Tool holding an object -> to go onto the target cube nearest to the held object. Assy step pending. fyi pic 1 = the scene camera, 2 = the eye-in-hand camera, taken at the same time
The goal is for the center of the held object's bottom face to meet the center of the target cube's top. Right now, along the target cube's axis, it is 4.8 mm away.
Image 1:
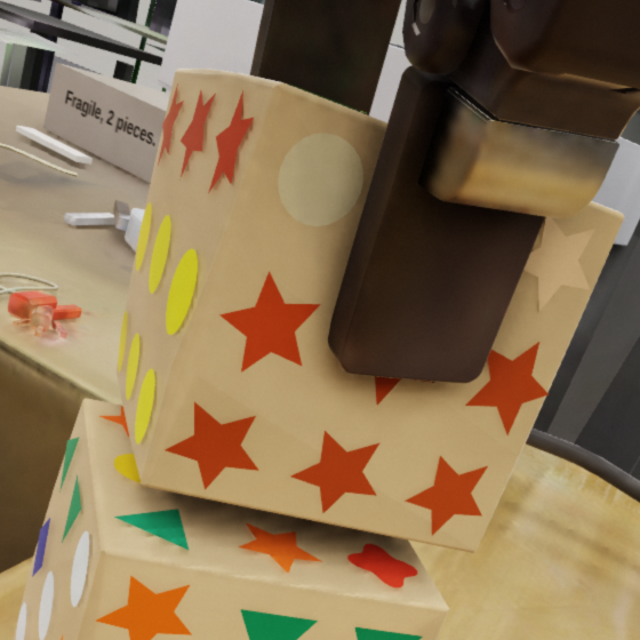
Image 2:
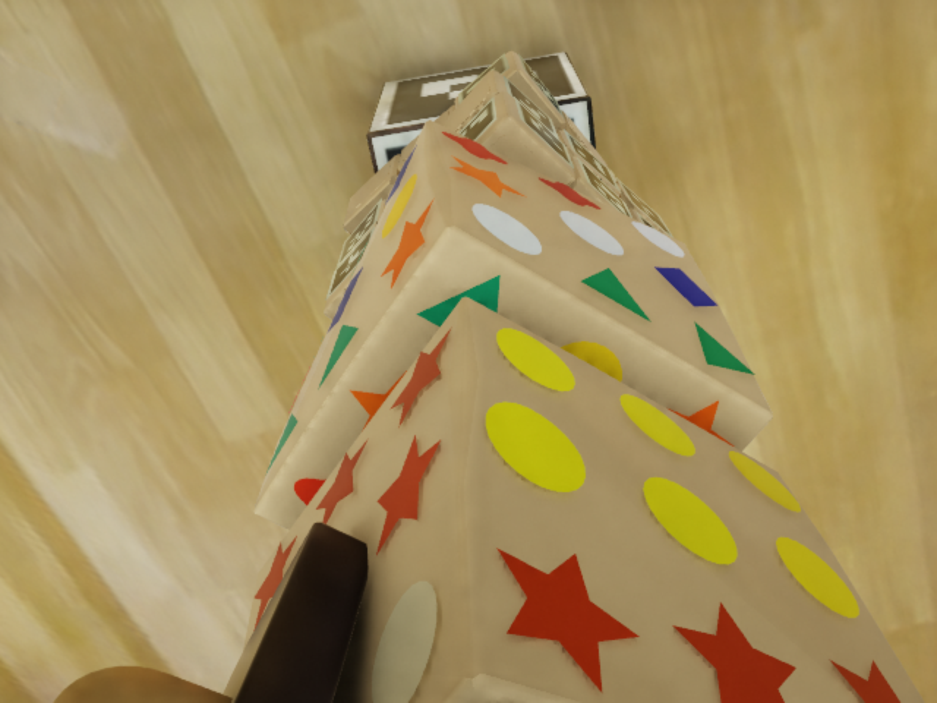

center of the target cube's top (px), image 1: (254, 489)
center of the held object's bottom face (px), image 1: (277, 459)
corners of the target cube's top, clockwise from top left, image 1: (84, 391), (355, 449), (455, 604), (103, 548)
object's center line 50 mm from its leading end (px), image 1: (372, 170)
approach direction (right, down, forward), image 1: [-0.31, 0.85, 0.43]
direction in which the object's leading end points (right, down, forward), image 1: [-0.30, 0.88, 0.36]
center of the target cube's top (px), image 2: (506, 471)
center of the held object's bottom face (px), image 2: (515, 519)
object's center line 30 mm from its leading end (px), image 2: (544, 694)
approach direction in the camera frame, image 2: [-0.01, -0.49, 0.87]
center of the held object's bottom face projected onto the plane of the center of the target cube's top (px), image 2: (513, 499)
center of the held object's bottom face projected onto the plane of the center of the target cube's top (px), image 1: (269, 482)

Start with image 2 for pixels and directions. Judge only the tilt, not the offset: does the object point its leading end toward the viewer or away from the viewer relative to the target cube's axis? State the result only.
toward

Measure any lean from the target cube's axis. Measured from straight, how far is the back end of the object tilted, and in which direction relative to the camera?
3°, away from the camera

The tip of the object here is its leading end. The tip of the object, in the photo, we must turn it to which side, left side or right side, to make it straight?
right

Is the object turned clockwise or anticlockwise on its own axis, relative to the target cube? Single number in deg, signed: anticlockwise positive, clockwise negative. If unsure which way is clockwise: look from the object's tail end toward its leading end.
-1

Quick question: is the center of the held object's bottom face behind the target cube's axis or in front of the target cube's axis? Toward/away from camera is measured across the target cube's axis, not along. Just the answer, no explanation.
behind

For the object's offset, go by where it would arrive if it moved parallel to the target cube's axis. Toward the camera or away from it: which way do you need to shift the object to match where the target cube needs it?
Toward
